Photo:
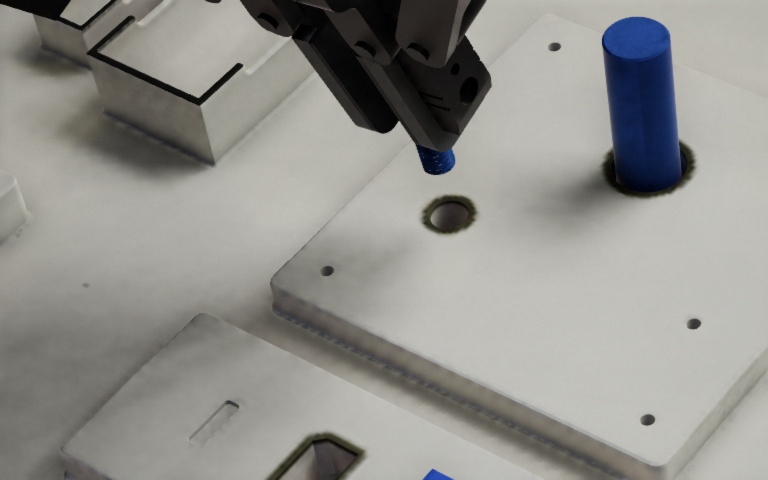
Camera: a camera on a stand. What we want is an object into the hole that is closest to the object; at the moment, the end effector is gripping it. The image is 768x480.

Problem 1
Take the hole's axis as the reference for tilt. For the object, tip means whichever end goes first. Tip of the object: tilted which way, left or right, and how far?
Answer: 6° to the right
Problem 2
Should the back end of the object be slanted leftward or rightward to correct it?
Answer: It should be slanted rightward.
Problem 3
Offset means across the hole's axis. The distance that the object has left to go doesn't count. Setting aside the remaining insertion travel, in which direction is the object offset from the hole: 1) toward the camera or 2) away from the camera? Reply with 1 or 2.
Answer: 1
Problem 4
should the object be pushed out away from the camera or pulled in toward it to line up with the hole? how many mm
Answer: pushed out away from the camera, 1.7 mm
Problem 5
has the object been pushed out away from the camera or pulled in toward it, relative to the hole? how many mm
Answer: pulled in toward the camera, 1.7 mm
